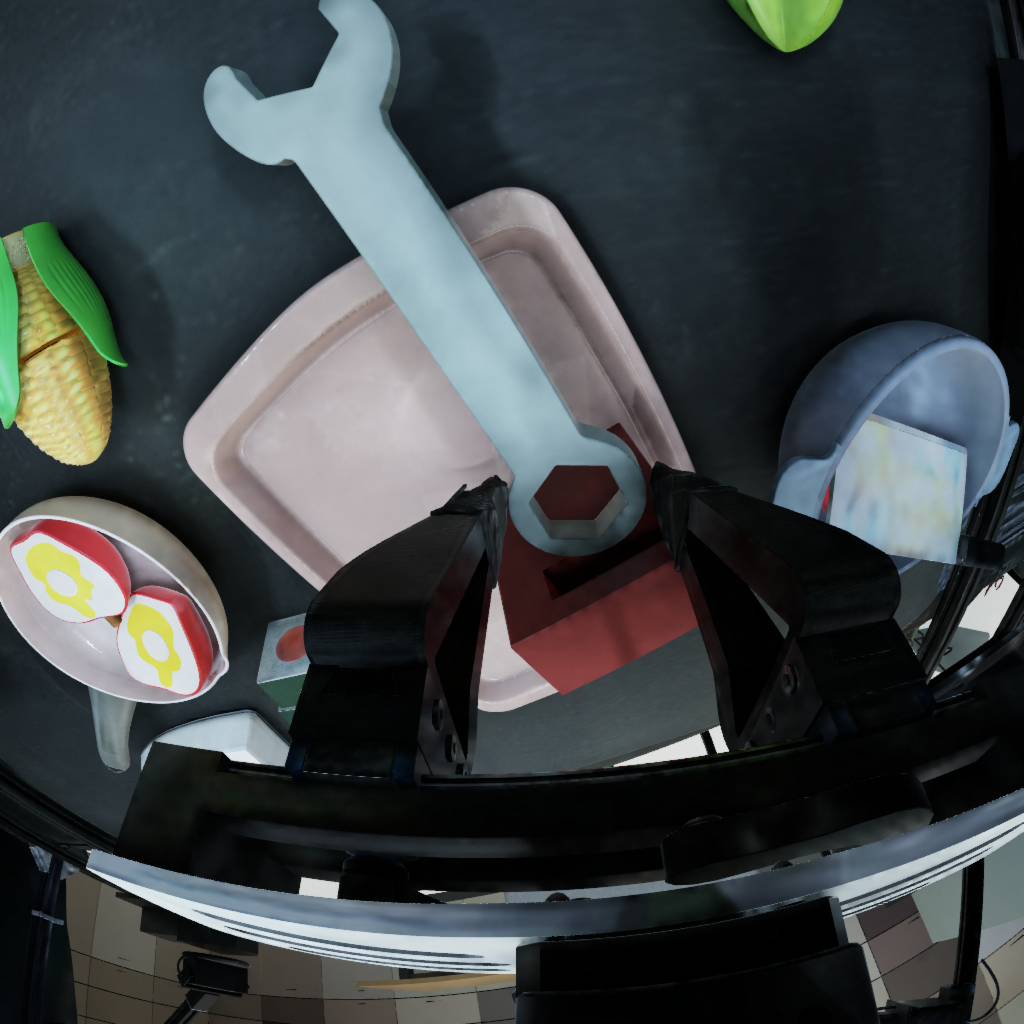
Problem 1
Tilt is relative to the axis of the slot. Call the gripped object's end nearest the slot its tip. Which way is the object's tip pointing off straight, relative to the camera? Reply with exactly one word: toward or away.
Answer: toward
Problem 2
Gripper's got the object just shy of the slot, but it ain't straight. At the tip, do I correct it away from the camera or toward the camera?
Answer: Away
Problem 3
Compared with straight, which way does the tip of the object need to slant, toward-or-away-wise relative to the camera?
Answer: Away from the camera
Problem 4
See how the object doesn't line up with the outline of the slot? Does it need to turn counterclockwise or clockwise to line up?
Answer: counterclockwise
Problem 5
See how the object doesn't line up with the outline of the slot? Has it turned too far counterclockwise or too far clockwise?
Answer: clockwise
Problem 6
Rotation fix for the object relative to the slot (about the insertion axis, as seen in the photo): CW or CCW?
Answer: CCW
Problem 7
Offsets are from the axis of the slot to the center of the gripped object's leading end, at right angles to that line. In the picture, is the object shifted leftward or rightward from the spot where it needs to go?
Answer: It's shifted rightward.
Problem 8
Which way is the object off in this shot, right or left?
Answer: It's off to the right.
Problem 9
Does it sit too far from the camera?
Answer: Yes.
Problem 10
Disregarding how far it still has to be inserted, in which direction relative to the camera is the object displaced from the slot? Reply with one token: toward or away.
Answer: away
